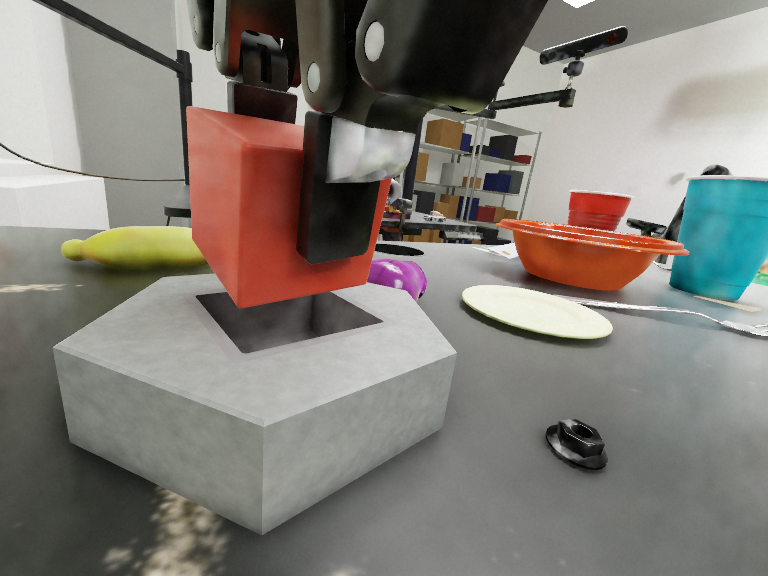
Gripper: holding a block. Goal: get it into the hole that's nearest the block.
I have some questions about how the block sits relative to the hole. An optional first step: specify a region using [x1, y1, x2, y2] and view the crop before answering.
[100, 100, 430, 430]
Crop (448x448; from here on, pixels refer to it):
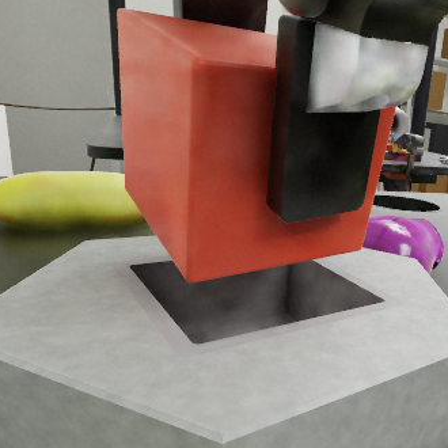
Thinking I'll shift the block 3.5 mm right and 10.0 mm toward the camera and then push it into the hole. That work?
No. Tilt the block's upper end 3° left and 14° away from the camera, pivoting on its bottom. Then make that move, and push it straight in.
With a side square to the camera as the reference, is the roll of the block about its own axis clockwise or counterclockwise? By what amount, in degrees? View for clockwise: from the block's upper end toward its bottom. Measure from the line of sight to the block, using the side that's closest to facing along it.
27° counterclockwise
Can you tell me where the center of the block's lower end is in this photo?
x=244, y=221
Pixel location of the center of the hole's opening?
x=256, y=283
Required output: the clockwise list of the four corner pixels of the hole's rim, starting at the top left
x=128, y=265, x=290, y=248, x=387, y=301, x=194, y=345
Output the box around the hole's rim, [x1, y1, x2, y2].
[128, 248, 387, 345]
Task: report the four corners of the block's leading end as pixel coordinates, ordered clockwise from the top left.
x=123, y=190, x=279, y=181, x=362, y=251, x=187, y=286
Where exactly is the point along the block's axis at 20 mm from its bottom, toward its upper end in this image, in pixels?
x=251, y=149
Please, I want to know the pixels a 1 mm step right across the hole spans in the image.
4.0
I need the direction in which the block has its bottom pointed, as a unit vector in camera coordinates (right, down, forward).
[-0.23, 0.85, 0.47]
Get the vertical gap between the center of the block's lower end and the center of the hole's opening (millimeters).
13.8
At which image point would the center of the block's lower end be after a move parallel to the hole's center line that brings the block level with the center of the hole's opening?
x=243, y=269
